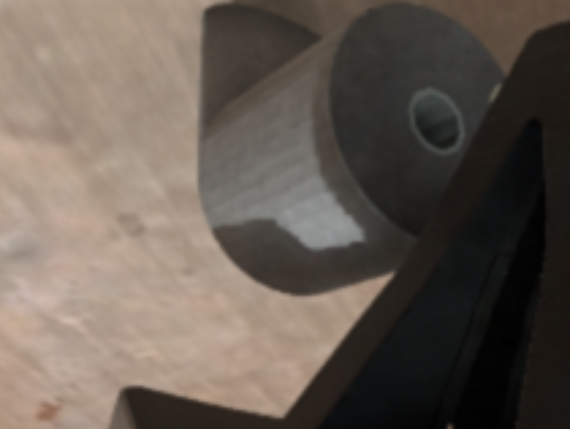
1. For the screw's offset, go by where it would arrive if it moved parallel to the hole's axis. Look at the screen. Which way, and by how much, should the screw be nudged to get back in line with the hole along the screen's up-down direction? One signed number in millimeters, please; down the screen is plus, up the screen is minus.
-2.5 mm

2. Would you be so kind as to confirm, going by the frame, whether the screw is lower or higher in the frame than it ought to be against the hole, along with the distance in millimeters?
Lower, 2.5 mm

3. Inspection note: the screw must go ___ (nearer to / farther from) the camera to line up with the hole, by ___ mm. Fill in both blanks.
Farther from, 1.8 mm
